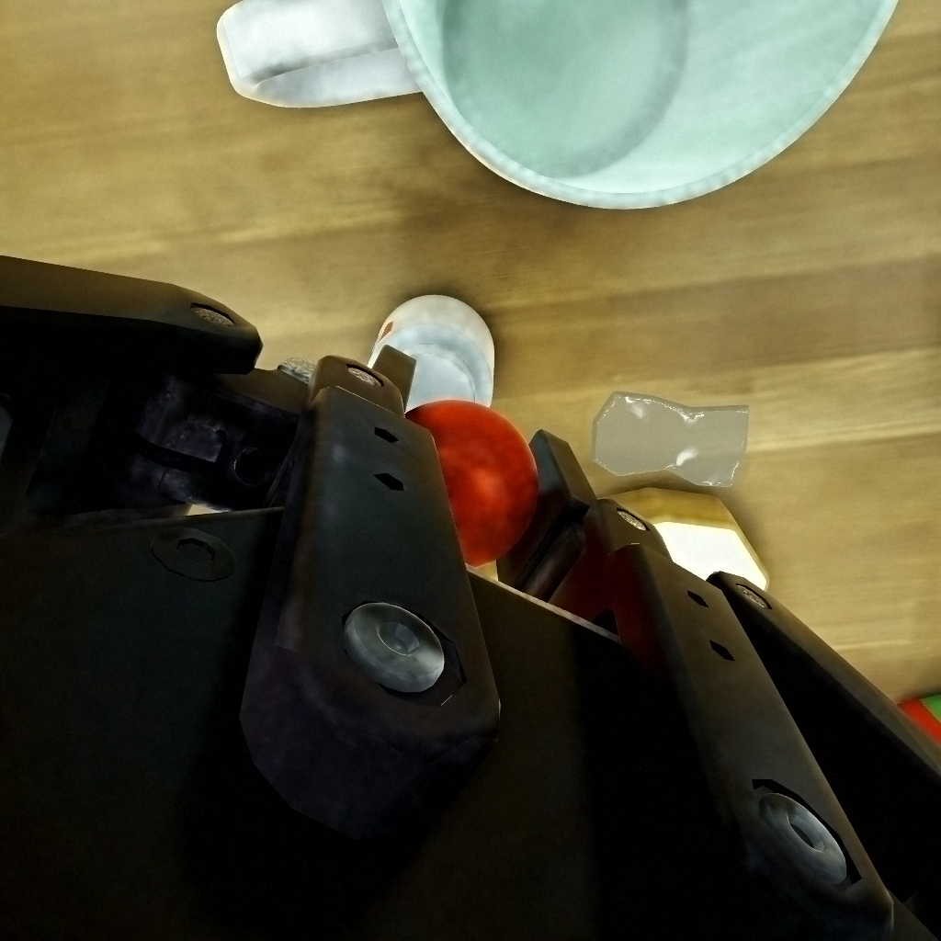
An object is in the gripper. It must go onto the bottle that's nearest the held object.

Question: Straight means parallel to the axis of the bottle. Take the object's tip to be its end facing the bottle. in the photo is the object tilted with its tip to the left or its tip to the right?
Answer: left
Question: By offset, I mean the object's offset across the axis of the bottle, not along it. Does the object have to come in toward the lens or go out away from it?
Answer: in
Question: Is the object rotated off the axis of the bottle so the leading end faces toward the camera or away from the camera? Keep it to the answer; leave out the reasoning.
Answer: away
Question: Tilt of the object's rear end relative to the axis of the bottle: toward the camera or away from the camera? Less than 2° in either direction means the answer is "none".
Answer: toward
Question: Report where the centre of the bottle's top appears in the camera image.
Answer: (425,403)
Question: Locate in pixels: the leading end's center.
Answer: (451,482)
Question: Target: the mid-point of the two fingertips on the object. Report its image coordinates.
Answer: (456,434)
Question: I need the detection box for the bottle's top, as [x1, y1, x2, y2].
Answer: [375, 353, 475, 450]
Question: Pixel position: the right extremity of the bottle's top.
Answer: (475,409)
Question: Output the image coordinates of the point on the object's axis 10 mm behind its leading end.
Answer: (454,501)
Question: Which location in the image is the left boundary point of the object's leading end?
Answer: (366,472)
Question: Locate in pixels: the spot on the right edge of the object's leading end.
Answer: (534,490)
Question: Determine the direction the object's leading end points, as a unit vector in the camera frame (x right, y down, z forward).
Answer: [-0.07, -0.30, 0.95]
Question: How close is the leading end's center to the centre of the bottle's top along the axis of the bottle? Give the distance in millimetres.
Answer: 33.2 mm
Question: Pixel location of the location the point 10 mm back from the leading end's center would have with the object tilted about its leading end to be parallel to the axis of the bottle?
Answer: (450,506)
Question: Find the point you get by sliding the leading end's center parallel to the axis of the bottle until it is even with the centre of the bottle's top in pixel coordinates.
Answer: (454,423)
